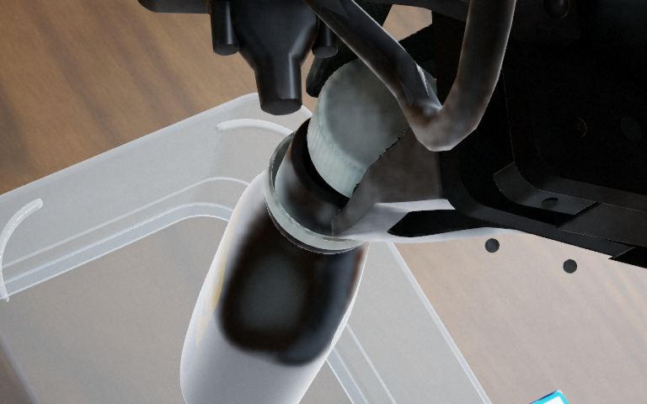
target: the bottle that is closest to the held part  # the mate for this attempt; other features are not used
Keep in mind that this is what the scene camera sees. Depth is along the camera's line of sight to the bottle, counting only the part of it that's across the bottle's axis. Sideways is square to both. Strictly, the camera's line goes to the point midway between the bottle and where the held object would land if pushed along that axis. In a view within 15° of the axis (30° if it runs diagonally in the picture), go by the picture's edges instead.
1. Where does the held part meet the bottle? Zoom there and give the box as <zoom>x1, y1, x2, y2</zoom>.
<zoom>260, 60, 490, 290</zoom>
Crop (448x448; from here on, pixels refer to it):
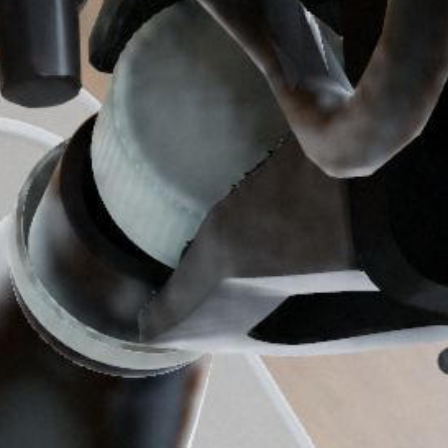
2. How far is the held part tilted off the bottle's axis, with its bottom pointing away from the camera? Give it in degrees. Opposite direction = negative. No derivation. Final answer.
+2.9
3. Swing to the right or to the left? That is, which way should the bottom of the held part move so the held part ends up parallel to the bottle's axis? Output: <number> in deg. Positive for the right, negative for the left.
-3.7
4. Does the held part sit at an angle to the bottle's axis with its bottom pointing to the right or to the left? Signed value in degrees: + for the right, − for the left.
+3.7
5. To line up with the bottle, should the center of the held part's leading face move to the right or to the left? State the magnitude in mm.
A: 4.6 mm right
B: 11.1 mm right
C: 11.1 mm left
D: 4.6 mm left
D
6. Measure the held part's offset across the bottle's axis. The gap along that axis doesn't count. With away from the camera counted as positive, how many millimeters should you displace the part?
-2.6 mm
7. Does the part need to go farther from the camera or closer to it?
Closer to the camera, by 2.6 mm.
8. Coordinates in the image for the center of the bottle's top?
(165, 188)
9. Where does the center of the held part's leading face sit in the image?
(224, 160)
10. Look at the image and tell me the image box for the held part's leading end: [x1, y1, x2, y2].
[91, 42, 356, 282]
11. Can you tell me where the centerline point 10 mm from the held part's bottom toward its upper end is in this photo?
(239, 120)
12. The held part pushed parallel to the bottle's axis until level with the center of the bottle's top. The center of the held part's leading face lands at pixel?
(209, 189)
